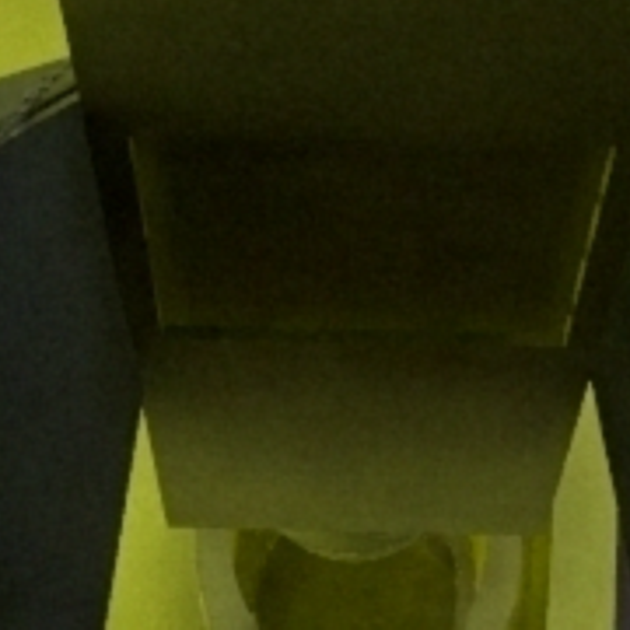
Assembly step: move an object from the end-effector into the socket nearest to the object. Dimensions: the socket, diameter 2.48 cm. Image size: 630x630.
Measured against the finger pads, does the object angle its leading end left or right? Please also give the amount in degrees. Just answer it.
0°
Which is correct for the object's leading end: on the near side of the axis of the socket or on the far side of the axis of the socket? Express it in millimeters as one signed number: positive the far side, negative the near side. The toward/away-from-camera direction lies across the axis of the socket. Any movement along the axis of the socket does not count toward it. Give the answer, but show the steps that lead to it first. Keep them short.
Leading end at (353, 446), socket at (357, 534)
Gap along the axis ≈ 8.6 mm
Pushed straight in, it lands at (352, 479)
Its miss has a component of 55.0 px to the far side
Scale that way ≈ 10.92 px/mm
Offset = 55.0 / 10.92 = 5.0 mm
=> 5.0
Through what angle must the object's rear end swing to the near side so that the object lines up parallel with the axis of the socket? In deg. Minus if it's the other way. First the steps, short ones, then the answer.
If it were straight, the object would be seen about 20° from end-on
It's seen about 19° from end-on
Its rear end leans 20 - 19 = 1° to the near side, so its leading end points to the far side
=> -1
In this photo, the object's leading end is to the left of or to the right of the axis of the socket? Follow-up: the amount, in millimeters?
0.8 mm left
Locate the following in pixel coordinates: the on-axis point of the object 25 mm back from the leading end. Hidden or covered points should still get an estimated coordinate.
(357, 340)
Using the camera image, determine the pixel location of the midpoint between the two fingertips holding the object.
(361, 20)
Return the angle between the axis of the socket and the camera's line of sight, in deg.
18
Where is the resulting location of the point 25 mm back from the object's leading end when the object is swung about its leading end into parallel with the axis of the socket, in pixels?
(358, 333)
